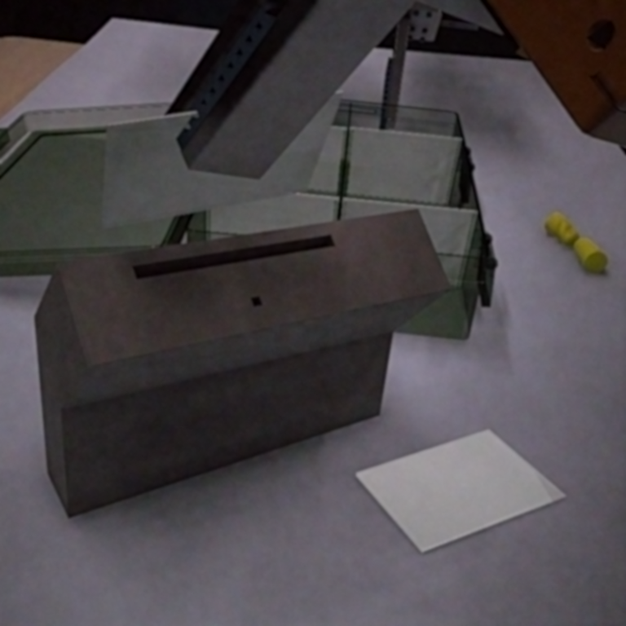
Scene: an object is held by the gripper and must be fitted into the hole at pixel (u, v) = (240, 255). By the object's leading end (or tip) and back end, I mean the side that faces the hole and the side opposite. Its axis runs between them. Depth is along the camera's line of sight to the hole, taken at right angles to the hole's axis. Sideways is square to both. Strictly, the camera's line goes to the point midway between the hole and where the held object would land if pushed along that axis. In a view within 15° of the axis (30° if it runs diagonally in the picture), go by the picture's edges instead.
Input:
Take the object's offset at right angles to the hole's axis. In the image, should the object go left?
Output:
No
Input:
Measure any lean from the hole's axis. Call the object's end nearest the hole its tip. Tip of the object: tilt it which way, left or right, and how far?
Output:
13° to the left
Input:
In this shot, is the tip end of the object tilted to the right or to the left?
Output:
It's tilted to the right.
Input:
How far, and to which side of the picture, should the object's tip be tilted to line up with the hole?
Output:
13° to the left
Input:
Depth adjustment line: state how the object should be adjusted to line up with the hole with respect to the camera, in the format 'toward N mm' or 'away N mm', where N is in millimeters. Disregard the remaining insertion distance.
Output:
toward 1 mm
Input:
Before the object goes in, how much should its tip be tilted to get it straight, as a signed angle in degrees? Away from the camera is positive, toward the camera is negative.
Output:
+2°
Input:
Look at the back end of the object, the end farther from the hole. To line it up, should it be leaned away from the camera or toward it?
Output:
Toward it
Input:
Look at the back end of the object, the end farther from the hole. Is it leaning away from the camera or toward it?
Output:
Away
